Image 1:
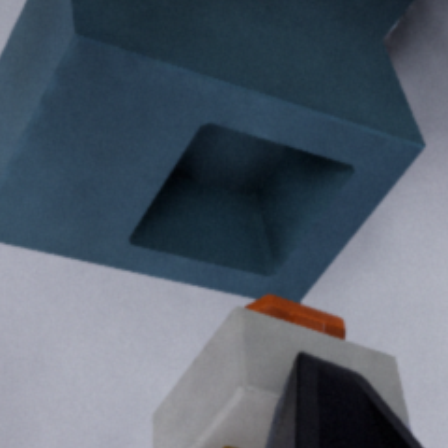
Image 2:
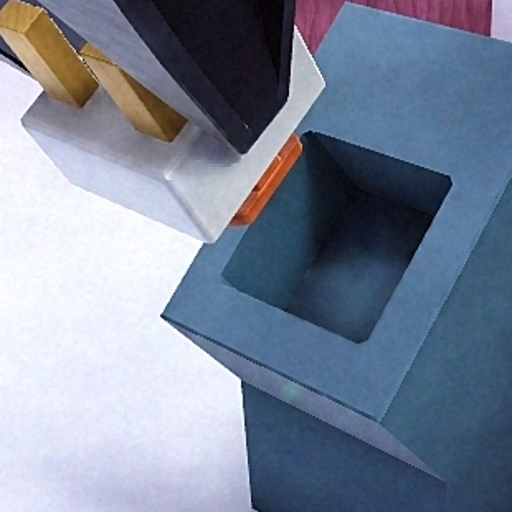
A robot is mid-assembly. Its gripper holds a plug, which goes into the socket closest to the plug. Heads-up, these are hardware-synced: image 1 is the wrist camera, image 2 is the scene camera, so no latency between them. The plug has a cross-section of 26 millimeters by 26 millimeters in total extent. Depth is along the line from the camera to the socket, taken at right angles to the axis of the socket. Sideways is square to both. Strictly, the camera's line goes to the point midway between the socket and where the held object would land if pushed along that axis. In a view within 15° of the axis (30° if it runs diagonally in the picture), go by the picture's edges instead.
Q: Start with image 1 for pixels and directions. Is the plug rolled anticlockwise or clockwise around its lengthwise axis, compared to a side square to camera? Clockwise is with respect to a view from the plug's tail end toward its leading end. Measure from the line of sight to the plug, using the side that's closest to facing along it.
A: Clockwise

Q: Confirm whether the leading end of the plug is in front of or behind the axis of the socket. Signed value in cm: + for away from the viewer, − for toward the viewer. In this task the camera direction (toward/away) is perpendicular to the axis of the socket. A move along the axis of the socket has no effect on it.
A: 0.7

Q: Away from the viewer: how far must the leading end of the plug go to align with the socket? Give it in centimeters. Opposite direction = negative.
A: -0.7

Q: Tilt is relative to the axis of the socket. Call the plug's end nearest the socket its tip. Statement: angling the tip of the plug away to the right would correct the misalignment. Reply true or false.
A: false

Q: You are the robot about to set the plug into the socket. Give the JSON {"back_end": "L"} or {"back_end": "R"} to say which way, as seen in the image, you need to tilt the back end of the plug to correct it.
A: {"back_end": "R"}

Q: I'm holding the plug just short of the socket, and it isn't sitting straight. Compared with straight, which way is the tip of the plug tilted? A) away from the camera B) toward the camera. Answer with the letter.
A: A

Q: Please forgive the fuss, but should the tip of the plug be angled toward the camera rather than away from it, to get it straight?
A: Yes

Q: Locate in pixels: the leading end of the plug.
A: (269, 349)

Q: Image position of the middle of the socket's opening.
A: (241, 205)

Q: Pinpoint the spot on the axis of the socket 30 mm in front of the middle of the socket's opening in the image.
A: (277, 361)

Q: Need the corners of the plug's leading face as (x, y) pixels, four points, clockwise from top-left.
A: (257, 286), (355, 318), (280, 405), (186, 378)

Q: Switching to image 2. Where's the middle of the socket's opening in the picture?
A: (333, 231)

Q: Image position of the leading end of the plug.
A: (216, 164)

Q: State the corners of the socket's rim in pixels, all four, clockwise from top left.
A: (305, 128), (456, 178), (364, 346), (216, 281)

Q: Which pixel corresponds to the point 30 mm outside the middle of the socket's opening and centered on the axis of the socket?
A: (238, 126)

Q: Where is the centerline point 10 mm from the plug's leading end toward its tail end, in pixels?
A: (185, 119)

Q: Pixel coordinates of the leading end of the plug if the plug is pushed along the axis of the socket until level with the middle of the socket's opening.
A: (289, 239)

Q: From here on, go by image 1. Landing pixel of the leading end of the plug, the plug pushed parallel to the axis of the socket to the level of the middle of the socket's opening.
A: (243, 234)

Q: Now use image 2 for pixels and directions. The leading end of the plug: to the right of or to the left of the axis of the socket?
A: Left

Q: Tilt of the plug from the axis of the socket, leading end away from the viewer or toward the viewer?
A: Toward
